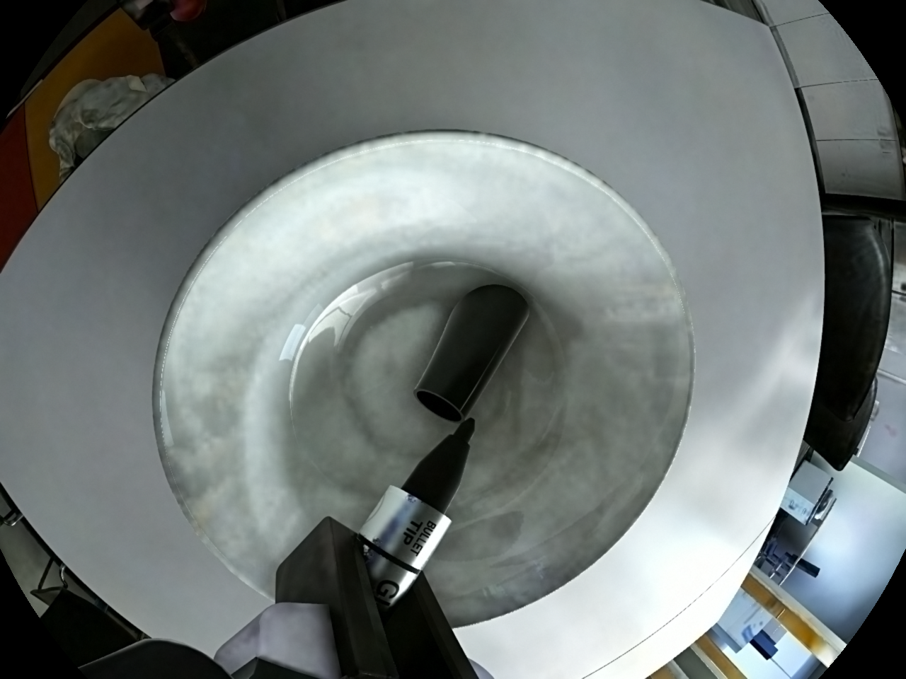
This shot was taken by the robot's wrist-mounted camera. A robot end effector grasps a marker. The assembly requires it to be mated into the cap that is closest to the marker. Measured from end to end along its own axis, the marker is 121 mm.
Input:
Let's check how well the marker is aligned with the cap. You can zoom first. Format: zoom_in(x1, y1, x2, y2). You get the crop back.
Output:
zoom_in(380, 330, 590, 540)
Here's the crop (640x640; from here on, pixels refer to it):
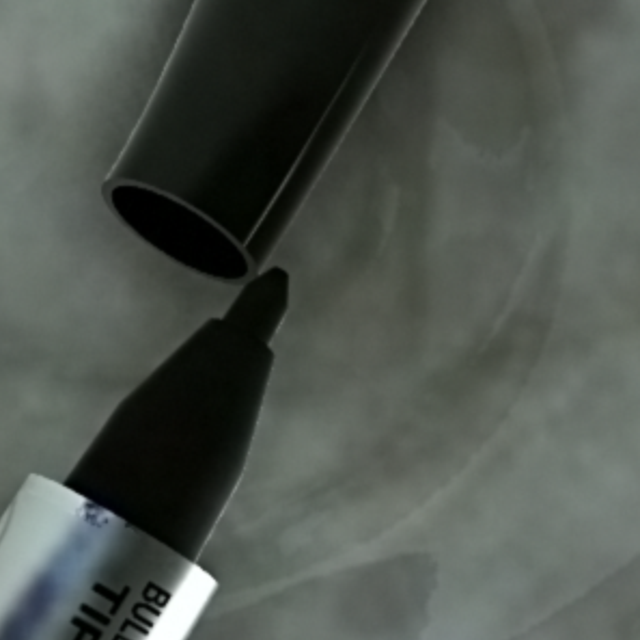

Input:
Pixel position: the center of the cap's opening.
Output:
[178, 233]

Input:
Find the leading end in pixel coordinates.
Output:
[282, 269]

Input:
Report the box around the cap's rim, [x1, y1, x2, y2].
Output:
[111, 185, 246, 278]

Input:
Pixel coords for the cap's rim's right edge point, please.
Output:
[246, 273]

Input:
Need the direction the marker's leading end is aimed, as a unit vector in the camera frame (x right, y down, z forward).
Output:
[0.49, -0.70, 0.53]

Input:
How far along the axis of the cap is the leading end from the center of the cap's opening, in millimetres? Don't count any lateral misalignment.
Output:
1 mm

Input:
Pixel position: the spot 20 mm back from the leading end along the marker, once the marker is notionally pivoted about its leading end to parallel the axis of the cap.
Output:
[153, 492]

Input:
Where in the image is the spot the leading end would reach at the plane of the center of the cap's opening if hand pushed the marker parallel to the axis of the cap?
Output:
[287, 260]

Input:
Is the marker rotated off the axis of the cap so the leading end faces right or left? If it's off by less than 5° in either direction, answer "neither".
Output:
neither

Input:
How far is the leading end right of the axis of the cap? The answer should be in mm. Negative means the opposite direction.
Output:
9

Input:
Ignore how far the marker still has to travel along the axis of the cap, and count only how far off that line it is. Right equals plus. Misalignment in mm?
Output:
9 mm

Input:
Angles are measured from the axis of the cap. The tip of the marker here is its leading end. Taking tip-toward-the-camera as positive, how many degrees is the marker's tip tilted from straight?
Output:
-2.6 degrees

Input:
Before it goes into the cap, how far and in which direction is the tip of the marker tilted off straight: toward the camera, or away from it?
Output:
2.6° away from the camera

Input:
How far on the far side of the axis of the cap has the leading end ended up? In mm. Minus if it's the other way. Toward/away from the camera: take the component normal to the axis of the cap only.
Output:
-8

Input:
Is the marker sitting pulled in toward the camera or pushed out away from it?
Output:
Pulled in toward the camera, 8 mm.
